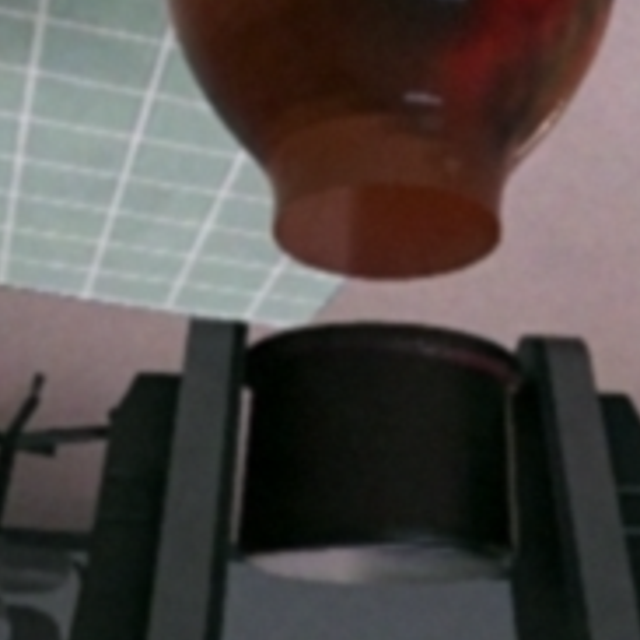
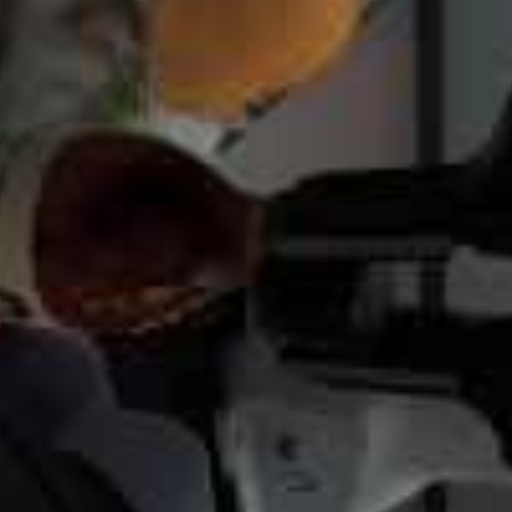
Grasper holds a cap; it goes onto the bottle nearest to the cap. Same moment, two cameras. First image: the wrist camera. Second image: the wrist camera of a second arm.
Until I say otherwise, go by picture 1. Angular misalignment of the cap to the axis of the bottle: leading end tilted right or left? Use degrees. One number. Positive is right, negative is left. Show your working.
Leading end at (380, 366)
20 mm back along its center line: (376, 558)
If it were straight, that would be at (378, 557)
The difference has a component of 1.9 px left
At about 9.25 px/mm, that's 1.9 / 9.25 = 0.2 mm
Its back end leans asin(0.2 / 20) = 1° that way, so its leading end points right
Answer: 1

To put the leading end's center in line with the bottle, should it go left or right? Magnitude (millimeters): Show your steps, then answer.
Leading end at (380, 366), bottle at (387, 236)
Gap along the axis ≈ 9.7 mm
Pushed straight on, it lands at (381, 286)
Its miss has a component of 5.3 px left
Scale that way ≈ 8.32 px/mm
Offset = 5.3 / 8.32 = 0.6 mm
Answer: 0.6 mm right

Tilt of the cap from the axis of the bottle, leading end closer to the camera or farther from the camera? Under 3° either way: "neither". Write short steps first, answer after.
Leading end at (380, 366)
20 mm back along its center line: (376, 558)
If it were straight, that would be at (378, 557)
The difference has a component of 1.1 px farther from the camera
At about 1.69 px/mm, that's 1.1 / 1.69 = 0.7 mm
Its back end leans asin(0.7 / 20) = 2° that way, so its leading end points closer to the camera
Answer: neither

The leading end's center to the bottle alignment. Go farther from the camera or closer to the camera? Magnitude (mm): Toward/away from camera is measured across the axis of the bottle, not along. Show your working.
Picture 1: leading end at (380, 366), bottle at (387, 236)
Picture 2: leading end at (281, 281), bottle at (260, 241)
Let g be the gap along the axis, d the offset away from picture 1's camera, and s the offset to the right in picture 1
s ≈ -0.6 mm
In picture 1 it looks 14.9 mm out along the axis: 0.91 g + 0.4 d = 14.9
In picture 2 it looks 10.3 mm across the axis (down is positive): 0.72 d + 0.7 s = 10.3
Solving: g = 9.8 mm, d = 14.9 mm
Answer: 14.9 mm closer
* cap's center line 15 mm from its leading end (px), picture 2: (348, 288)
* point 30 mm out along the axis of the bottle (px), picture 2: (392, 249)
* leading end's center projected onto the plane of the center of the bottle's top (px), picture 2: (240, 278)

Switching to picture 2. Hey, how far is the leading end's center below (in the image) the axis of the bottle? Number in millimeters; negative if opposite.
10.5
